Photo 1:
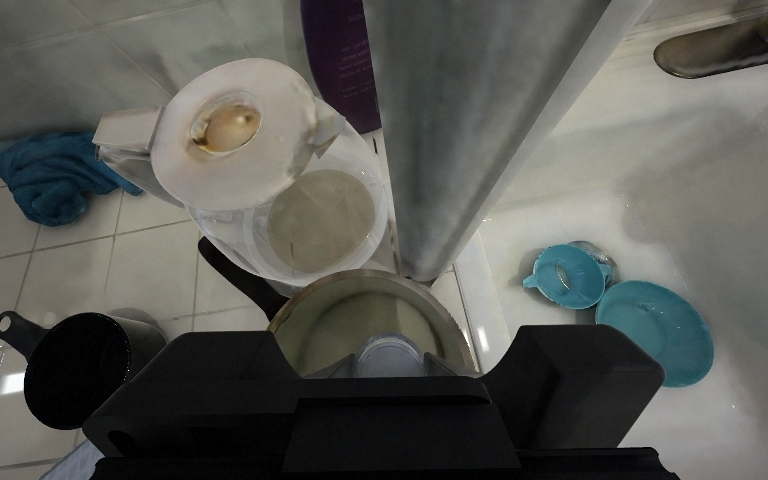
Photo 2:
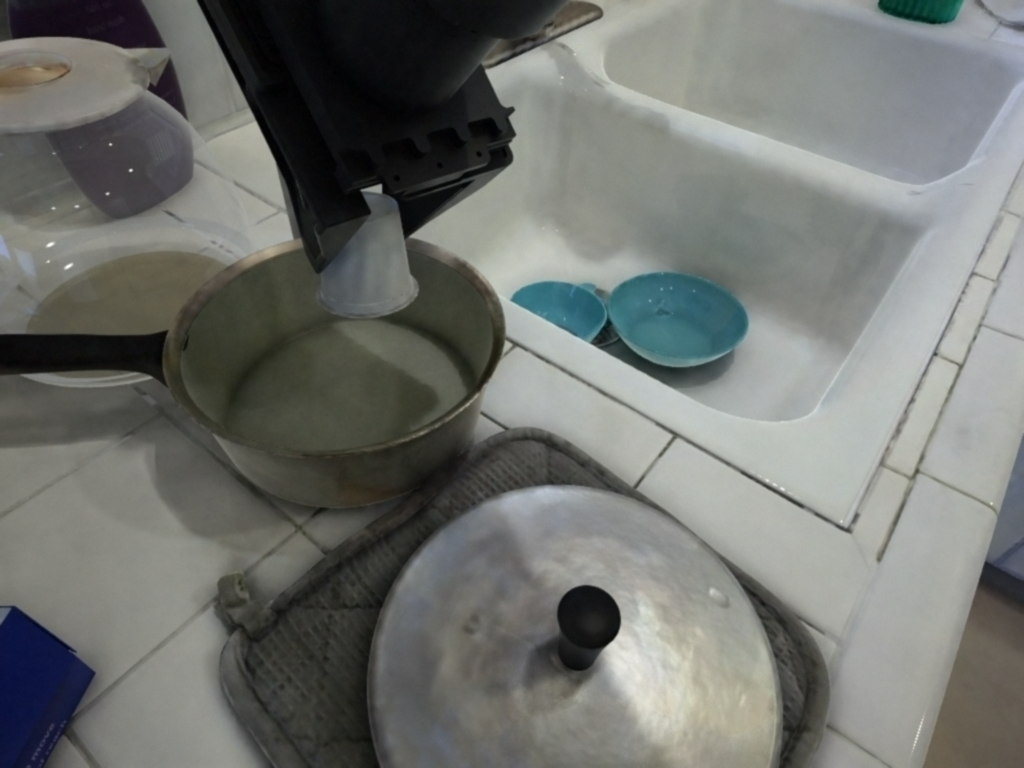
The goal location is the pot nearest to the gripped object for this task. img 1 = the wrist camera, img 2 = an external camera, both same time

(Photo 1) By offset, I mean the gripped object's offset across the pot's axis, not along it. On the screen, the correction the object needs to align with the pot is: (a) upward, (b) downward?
(b) downward
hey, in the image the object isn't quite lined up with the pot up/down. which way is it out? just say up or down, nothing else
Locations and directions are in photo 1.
up
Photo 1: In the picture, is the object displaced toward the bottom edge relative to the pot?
No
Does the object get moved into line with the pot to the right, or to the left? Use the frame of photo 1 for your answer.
left
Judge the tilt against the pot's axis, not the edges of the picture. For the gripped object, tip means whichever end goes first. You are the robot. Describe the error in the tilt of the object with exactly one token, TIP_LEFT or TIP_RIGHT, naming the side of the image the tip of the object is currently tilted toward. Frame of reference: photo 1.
TIP_LEFT
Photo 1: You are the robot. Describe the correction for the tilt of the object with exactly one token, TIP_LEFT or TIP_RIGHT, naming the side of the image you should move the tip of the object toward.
TIP_RIGHT
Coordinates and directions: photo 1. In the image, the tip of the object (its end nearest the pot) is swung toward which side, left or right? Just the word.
left
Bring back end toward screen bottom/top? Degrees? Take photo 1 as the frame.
Toward screen bottom, 6.8°
